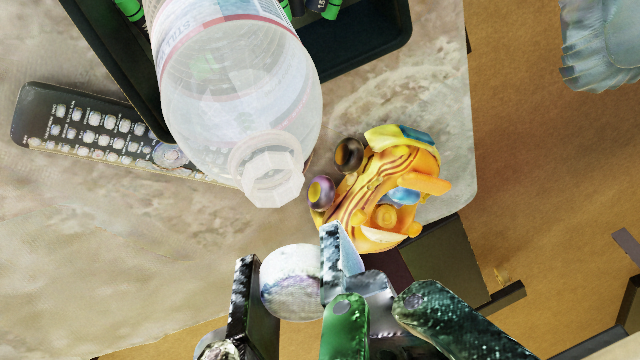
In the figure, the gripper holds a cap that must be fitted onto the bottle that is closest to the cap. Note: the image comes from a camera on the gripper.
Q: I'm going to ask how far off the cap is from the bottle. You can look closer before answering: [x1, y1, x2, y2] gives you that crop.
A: [200, 140, 410, 350]
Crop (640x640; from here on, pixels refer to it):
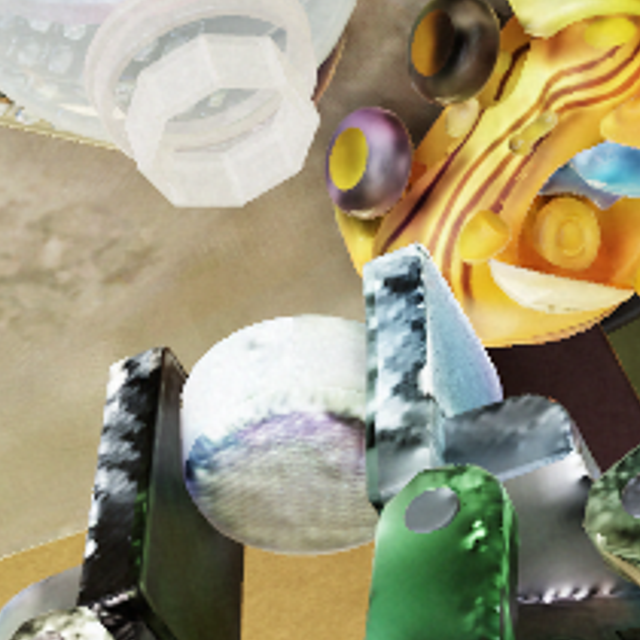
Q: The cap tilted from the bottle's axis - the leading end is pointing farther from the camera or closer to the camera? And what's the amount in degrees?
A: 10° farther
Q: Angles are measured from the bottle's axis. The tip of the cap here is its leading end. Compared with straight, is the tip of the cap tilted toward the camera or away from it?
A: The tip is tilted 10° away from the camera.
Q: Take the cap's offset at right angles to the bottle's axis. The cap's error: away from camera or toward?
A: Away from the camera.
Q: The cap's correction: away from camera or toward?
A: Toward the camera.
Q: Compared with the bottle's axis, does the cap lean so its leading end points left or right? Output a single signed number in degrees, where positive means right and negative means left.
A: +12
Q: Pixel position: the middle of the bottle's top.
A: x=230, y=144
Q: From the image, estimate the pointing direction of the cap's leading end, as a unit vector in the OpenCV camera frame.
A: [-0.06, -0.61, 0.79]
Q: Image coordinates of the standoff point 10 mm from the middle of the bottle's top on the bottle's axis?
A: x=252, y=206
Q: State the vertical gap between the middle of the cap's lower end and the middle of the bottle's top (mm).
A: 31
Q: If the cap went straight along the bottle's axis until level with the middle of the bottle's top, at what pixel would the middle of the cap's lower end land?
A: x=232, y=198
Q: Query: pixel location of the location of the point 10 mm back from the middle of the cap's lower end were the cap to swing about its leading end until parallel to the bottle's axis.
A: x=333, y=479
